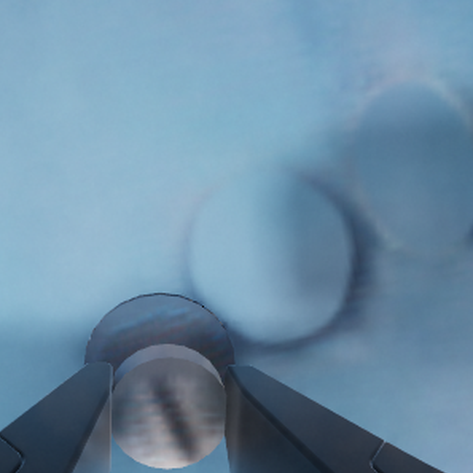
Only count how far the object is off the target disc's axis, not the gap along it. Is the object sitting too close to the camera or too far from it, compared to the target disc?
Too close
